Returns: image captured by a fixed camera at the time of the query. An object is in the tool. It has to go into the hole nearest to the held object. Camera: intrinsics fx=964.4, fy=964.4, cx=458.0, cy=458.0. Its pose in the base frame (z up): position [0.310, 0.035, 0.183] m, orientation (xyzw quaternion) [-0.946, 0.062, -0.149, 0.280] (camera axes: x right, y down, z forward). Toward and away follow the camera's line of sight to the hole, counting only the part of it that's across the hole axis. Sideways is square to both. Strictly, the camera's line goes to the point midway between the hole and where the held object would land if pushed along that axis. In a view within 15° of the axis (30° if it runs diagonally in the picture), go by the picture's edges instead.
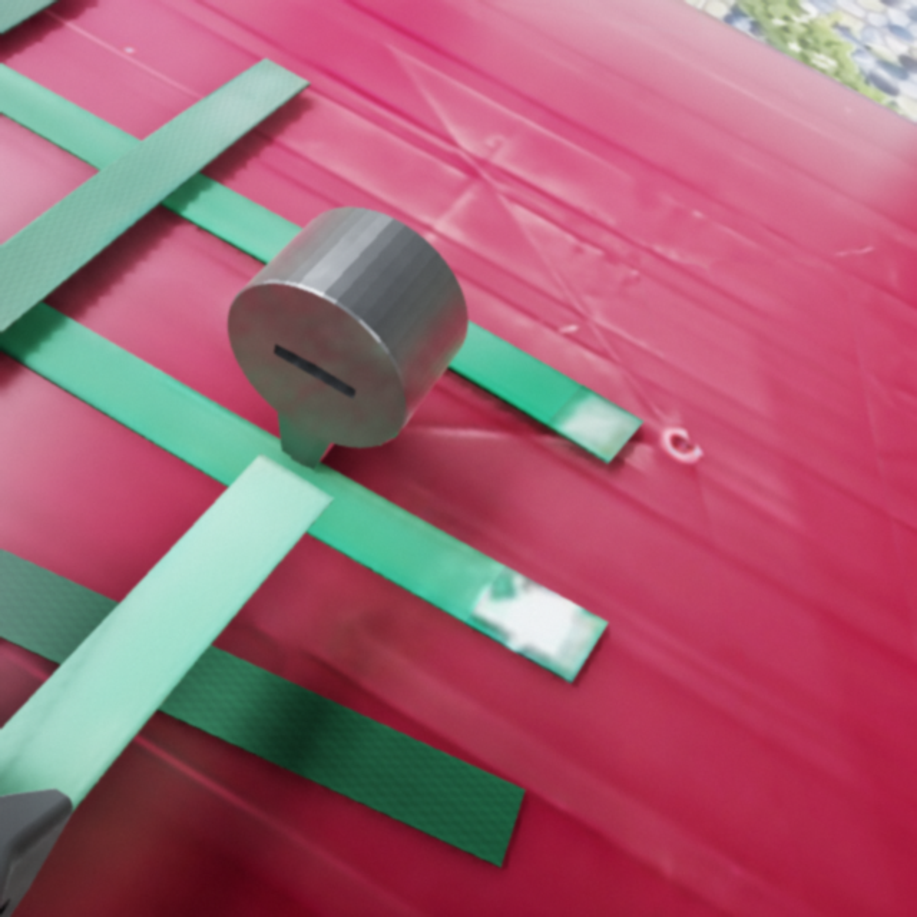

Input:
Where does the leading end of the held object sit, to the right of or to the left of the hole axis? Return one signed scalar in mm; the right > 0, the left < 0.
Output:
+10

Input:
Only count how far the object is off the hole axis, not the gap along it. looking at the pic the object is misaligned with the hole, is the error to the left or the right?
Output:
to the right

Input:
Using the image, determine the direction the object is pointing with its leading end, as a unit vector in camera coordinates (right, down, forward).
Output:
[0.44, -0.61, 0.66]

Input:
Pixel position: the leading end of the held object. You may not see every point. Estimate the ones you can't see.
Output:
(297, 476)

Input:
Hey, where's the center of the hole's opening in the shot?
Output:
(314, 370)

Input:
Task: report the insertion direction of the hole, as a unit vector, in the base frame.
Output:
[0.63, 0.78, 0.00]

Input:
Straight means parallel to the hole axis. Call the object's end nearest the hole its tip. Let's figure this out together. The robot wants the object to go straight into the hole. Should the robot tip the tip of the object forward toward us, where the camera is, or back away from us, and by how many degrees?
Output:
Forward toward us, 4 degrees.

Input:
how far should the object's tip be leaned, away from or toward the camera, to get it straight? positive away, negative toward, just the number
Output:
-4°

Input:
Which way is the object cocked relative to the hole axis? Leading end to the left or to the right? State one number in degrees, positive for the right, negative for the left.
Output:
+3

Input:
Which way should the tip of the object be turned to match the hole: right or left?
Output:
Left

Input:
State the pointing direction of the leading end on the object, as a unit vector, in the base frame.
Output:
[0.65, 0.76, -0.09]

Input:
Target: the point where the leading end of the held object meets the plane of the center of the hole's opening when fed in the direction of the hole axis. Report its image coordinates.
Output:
(356, 401)

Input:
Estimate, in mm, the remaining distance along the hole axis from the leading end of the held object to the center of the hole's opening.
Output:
22 mm

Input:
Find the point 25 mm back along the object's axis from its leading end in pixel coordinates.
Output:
(214, 569)
